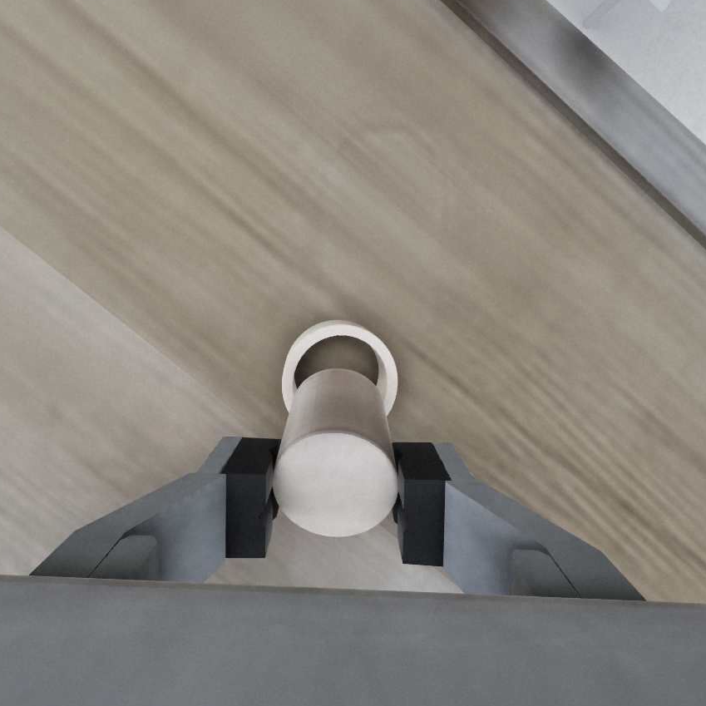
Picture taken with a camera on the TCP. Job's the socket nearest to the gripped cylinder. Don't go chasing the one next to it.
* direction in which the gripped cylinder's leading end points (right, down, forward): [0.03, -0.22, 0.97]
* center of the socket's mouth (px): (341, 383)
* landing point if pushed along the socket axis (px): (335, 399)
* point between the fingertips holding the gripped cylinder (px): (336, 463)
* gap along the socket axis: 8.1 mm

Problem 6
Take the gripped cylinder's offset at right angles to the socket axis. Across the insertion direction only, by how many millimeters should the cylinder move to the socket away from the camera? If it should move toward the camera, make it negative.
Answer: -4.7 mm

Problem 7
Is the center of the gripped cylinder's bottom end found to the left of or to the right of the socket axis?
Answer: left

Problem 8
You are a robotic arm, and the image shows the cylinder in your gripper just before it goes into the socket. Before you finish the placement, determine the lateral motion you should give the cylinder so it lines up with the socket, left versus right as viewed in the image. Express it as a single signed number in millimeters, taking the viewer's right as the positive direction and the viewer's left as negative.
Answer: +3.3 mm

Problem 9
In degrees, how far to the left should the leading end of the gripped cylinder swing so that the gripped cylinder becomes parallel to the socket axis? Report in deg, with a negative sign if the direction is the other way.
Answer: 10.9

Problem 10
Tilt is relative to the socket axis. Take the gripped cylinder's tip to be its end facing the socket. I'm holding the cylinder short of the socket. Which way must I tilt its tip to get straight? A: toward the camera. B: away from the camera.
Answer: B

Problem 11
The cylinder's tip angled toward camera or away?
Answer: toward
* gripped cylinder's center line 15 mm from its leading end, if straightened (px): (343, 430)
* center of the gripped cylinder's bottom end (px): (338, 409)
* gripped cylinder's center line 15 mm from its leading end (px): (336, 443)
